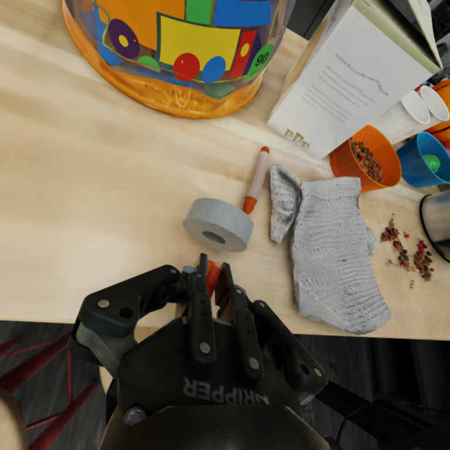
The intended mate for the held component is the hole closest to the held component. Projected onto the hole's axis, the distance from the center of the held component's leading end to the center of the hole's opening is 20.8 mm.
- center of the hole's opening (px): [214, 237]
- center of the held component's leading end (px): [213, 263]
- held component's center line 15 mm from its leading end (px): [207, 278]
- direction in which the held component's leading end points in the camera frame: [0.33, -0.86, 0.39]
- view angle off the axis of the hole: 71.8°
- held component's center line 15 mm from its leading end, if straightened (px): [207, 278]
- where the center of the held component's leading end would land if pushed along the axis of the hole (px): [221, 244]

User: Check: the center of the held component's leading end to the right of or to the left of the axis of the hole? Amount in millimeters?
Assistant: right, 8.5 mm

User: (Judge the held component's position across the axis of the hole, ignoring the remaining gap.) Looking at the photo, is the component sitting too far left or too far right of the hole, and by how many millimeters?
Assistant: Too far right, 8.5 mm

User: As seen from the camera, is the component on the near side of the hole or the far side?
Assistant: far

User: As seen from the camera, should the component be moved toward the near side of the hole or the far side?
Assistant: near

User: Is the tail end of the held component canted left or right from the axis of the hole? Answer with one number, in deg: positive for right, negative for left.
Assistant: +1.2
